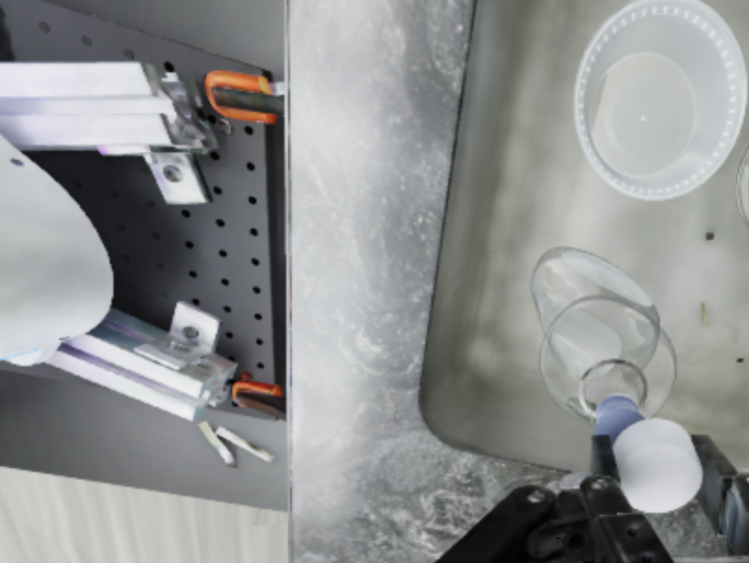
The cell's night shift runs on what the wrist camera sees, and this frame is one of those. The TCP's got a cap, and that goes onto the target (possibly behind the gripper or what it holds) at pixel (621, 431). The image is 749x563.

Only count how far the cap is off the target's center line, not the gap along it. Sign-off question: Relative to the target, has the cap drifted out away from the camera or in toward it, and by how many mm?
Out away from the camera, 11.9 mm
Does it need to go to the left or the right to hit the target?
left
